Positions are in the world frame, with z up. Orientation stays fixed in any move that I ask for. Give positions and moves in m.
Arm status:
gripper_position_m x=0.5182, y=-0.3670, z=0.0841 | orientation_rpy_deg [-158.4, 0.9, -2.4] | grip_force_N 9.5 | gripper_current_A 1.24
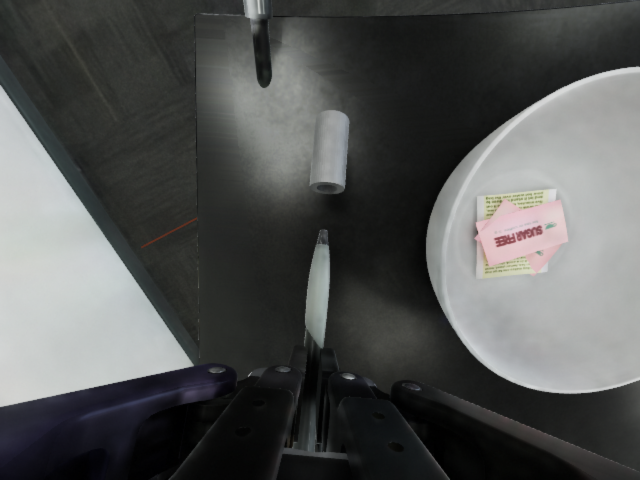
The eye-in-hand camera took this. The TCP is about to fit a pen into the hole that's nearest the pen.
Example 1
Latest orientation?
[-158.4, 0.9, -2.4]
